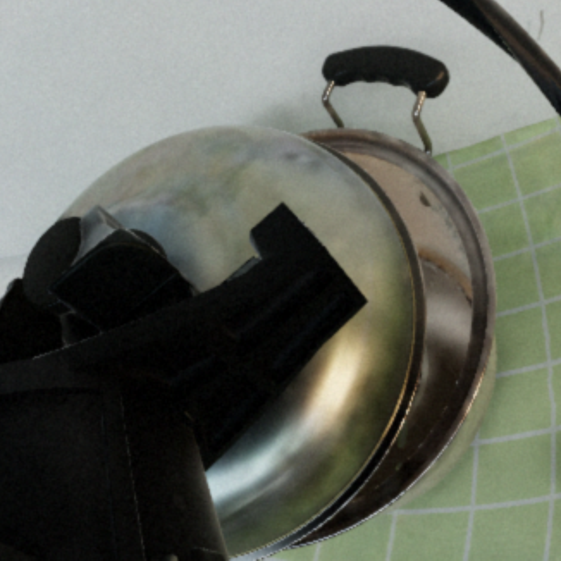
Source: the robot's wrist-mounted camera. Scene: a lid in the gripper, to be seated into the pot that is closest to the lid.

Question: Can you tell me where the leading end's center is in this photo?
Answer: x=179, y=329

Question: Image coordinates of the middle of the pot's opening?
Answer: x=257, y=314

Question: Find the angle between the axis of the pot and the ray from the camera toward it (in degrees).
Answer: 39

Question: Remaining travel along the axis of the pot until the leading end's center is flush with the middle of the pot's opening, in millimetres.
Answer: 32 mm

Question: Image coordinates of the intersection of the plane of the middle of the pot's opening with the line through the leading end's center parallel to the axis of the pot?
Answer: x=219, y=351

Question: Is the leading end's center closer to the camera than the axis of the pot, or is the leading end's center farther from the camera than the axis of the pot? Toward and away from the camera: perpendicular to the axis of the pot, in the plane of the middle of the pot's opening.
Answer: Farther

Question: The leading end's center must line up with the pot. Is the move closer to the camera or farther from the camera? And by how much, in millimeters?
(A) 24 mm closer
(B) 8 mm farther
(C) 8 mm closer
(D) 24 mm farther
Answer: C

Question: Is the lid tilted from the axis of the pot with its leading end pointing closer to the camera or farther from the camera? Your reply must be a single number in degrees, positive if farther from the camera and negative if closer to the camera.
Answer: 7
